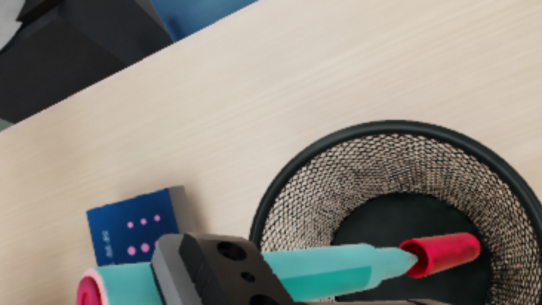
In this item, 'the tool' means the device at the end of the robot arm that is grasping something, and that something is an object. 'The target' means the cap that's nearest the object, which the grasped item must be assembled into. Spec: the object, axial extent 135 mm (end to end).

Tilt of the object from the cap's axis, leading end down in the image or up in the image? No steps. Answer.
down

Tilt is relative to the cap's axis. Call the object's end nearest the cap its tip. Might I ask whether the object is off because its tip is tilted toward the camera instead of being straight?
No

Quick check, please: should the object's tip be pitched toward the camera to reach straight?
Yes

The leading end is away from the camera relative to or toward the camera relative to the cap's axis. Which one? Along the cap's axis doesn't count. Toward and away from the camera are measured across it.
toward

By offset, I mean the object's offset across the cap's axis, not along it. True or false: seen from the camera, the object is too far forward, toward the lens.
True
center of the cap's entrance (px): (413, 258)
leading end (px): (414, 258)
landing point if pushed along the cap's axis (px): (423, 257)
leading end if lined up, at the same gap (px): (404, 260)
